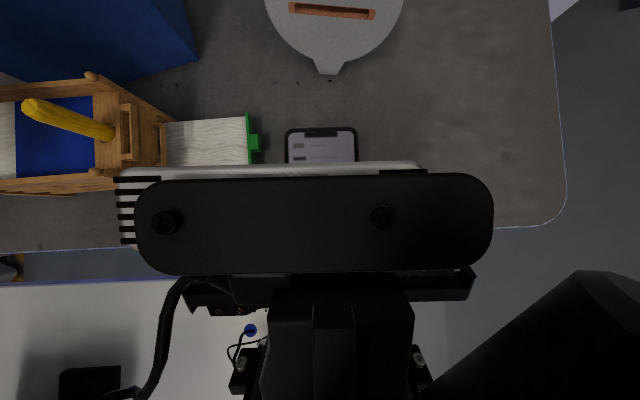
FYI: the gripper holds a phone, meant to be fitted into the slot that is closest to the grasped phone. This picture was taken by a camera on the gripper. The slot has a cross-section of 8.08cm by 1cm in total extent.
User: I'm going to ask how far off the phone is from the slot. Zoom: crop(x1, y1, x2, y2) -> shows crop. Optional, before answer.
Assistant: crop(210, 0, 460, 250)
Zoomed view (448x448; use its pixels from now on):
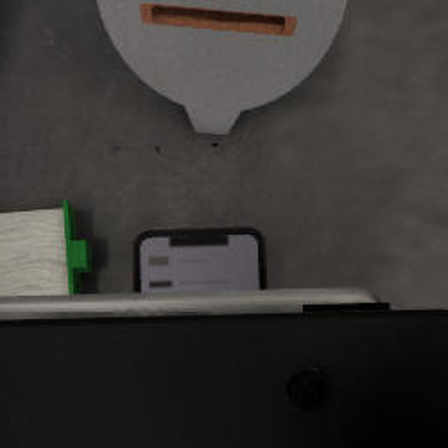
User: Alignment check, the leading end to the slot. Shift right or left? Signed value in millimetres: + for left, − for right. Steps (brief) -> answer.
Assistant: Leading end at (198,229), slot at (218,20)
Gap along the axis ≈ 127.4 mm
Pushed straight in, it lands at (217,27)
Its miss has a component of 0.2 px left
Scale that way ≈ 1.64 px/mm
Offset = 0.2 / 1.64 = 0.1 mm
Final answer: -0.1
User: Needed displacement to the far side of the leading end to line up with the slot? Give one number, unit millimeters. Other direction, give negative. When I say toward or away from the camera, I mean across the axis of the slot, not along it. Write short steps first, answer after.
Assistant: Leading end at (198,229), slot at (218,20)
Gap along the axis ≈ 127.4 mm
Pushed straight in, it lands at (217,27)
Its miss has a component of 7.8 px to the far side
Scale that way ≈ 1.7 px/mm
Offset = 7.8 / 1.7 = 4.6 mm
Final answer: -4.6
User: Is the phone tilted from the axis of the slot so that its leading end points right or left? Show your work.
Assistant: Leading end at (198,229)
30 mm back along its center line: (199,278)
If it were straight, that would be at (193,278)
The difference has a component of 5.8 px right
At about 1.67 px/mm, that's 5.8 / 1.67 = 3.5 mm
Its tail end leans asin(3.5 / 30) = 7° that way, so its leading end points left
Final answer: left
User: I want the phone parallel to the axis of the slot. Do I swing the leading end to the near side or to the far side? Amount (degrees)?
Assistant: near side, 1°
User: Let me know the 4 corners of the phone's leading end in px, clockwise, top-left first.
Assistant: (140,228), (256,224), (254,231), (142,234)
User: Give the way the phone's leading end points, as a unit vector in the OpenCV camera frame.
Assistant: [-0.03, -1.00, 0.05]
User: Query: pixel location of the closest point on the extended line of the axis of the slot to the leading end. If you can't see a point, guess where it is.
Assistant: (198,226)
